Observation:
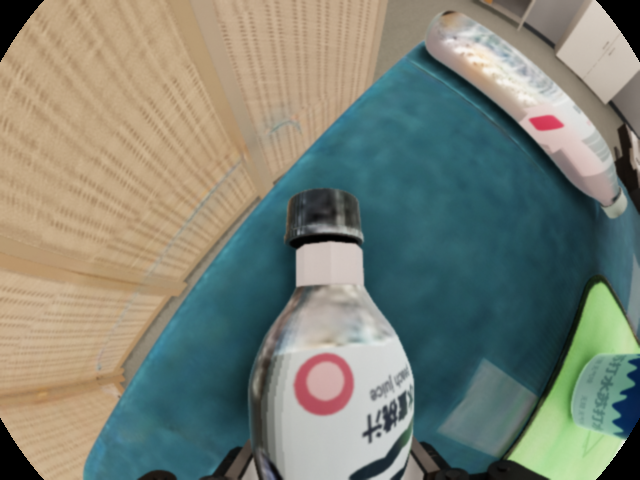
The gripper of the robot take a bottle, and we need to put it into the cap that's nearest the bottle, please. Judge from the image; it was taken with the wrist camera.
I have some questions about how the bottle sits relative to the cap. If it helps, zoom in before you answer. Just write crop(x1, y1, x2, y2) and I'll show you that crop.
crop(150, 180, 430, 460)
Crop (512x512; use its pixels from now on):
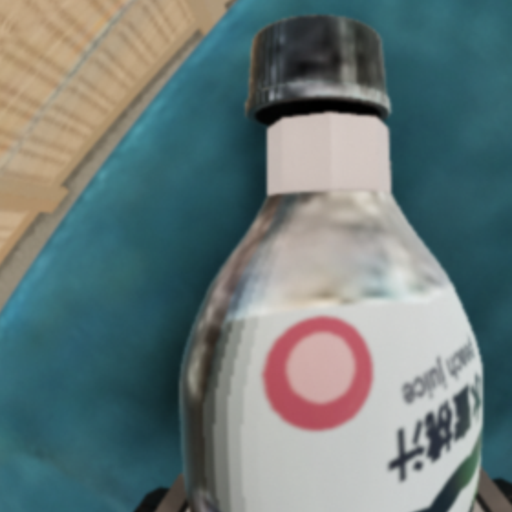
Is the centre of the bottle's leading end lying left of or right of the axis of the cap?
Right
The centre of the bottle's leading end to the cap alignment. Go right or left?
Left
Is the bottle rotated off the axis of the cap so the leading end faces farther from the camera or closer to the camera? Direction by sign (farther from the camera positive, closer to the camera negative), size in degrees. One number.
-0.2
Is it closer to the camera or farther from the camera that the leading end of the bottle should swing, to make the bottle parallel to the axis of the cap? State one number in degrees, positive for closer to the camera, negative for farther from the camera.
-0.2
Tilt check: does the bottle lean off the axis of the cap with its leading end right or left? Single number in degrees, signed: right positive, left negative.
-0.1
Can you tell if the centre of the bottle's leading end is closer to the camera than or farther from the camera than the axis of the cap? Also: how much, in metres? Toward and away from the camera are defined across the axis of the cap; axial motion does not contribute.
0.001 m farther
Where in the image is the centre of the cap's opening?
(317, 117)
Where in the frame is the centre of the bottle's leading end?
(327, 128)
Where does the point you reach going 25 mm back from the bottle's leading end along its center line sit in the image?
(330, 236)
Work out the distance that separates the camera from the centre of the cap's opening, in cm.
10.7 cm
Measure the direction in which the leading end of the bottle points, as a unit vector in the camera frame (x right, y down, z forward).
[-0.01, -0.96, 0.27]
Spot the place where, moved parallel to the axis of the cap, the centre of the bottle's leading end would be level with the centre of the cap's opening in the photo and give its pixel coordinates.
(327, 117)
